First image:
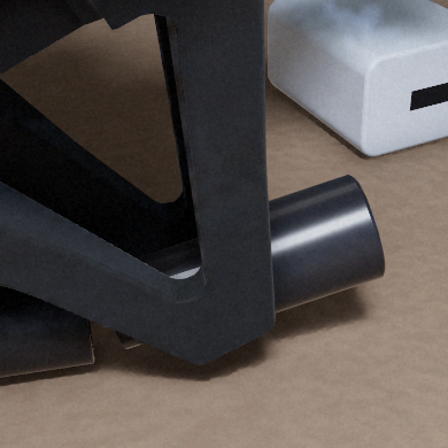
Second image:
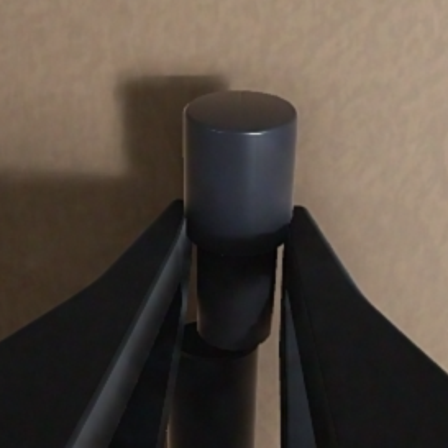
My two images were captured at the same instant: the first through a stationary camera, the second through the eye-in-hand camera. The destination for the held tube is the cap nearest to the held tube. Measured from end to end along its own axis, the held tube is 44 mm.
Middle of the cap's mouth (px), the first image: (87, 311)
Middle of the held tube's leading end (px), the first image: (113, 309)
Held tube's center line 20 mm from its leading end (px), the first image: (230, 270)
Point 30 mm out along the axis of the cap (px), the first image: (261, 286)
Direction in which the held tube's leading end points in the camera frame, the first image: [-0.95, 0.32, 0.02]
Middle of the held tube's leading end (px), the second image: (234, 326)
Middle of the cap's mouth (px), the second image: (212, 338)
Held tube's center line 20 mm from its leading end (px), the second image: (237, 237)
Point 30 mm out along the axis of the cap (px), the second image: (214, 190)
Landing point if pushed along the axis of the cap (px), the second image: (234, 345)
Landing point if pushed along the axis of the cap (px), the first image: (87, 313)
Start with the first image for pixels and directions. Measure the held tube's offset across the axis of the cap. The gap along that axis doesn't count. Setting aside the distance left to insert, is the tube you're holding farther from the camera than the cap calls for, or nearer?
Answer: Nearer
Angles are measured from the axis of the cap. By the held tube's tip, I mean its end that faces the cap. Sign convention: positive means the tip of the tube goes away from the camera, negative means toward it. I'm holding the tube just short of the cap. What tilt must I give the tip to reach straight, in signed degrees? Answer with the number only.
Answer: -9
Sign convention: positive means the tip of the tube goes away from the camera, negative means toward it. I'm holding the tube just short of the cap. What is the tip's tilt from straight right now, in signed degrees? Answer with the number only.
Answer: 9
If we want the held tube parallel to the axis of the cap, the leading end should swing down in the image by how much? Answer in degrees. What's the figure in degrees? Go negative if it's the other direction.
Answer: -10
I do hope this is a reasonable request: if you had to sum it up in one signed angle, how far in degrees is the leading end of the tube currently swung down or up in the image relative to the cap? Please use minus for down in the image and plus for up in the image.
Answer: -10°
